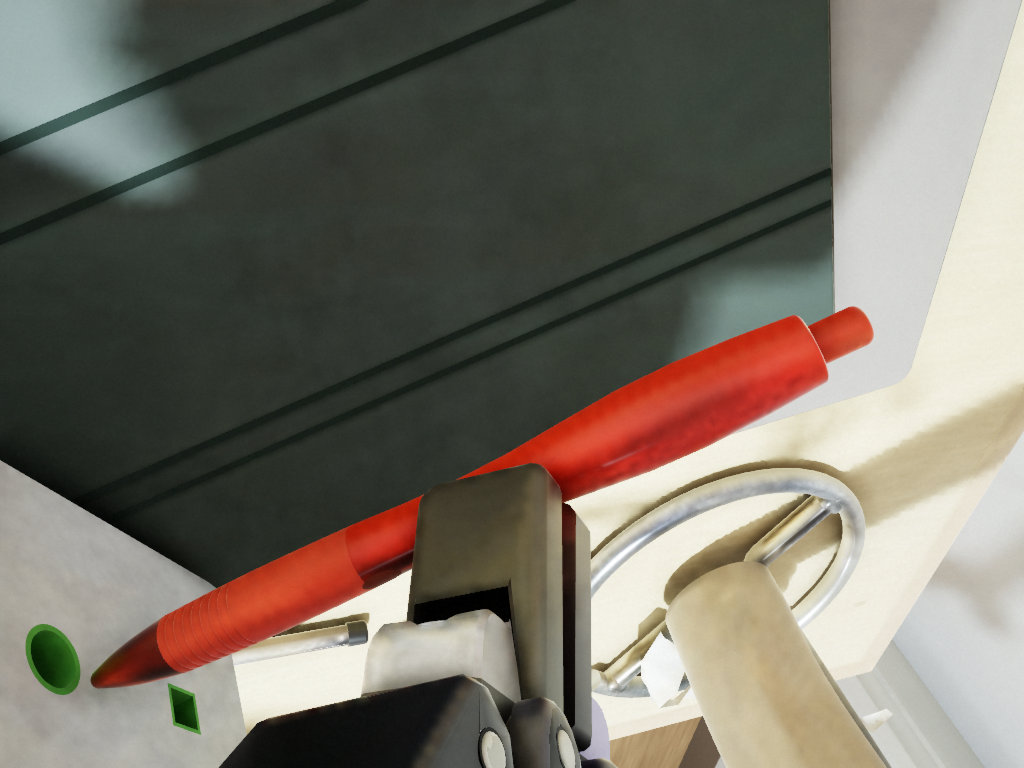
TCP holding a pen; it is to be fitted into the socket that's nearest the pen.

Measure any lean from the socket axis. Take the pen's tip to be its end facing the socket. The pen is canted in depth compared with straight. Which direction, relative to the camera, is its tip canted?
Away from the camera
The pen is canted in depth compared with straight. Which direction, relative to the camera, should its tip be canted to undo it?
Toward the camera
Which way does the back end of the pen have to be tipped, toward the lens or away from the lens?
Away from the lens
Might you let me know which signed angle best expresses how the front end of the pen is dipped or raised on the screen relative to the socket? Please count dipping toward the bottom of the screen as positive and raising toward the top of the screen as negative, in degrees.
-3°
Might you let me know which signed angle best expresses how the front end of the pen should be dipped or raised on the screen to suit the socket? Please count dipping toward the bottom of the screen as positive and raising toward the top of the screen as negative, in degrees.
+3°
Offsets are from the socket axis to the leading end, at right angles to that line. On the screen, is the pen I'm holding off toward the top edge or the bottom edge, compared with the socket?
bottom
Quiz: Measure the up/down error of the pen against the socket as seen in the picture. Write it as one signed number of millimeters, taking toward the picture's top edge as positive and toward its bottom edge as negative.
-7.0 mm
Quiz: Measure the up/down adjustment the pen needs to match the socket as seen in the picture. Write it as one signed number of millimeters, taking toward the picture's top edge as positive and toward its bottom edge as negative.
+7.0 mm
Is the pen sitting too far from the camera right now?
Yes
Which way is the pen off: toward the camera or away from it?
Away from the camera, 3.3 mm.
